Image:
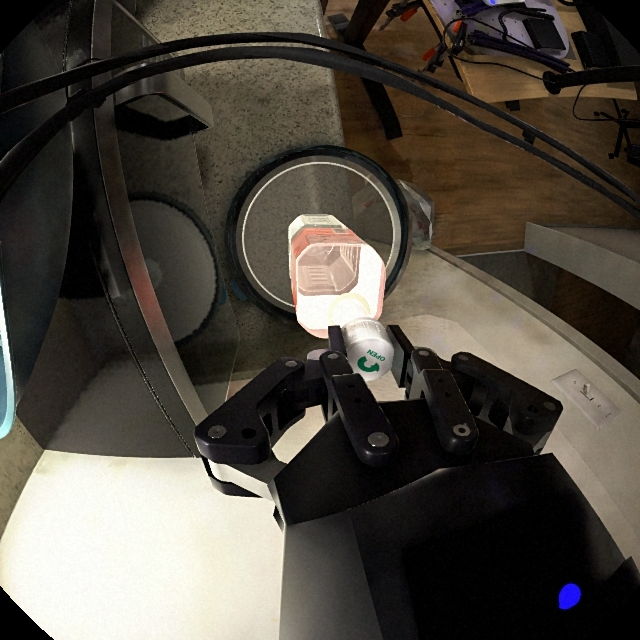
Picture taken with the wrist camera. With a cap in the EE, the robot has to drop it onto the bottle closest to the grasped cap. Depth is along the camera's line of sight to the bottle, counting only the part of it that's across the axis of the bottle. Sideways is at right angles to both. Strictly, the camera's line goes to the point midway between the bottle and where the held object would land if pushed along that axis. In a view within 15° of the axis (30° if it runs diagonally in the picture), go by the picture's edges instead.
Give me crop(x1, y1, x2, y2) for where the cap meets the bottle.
crop(310, 280, 410, 380)
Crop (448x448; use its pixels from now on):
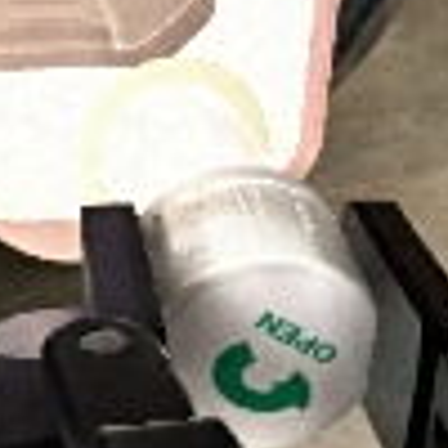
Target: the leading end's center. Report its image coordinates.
[229, 265]
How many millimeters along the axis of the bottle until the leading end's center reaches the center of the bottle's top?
20.2 mm
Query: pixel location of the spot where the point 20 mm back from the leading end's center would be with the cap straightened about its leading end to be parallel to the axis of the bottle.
[267, 348]
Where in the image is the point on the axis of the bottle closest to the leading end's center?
[237, 282]
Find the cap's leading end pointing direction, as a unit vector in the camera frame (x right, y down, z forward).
[-0.03, -0.45, 0.89]
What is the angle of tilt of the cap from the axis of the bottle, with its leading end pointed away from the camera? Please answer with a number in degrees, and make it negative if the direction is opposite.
2
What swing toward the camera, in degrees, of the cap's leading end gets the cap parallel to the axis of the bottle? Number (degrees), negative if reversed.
2
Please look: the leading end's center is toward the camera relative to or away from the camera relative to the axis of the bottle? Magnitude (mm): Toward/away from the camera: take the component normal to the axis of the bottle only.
Toward, 3.1 mm
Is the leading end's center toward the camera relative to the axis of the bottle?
Yes
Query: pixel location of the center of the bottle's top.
[205, 212]
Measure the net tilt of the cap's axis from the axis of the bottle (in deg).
5°
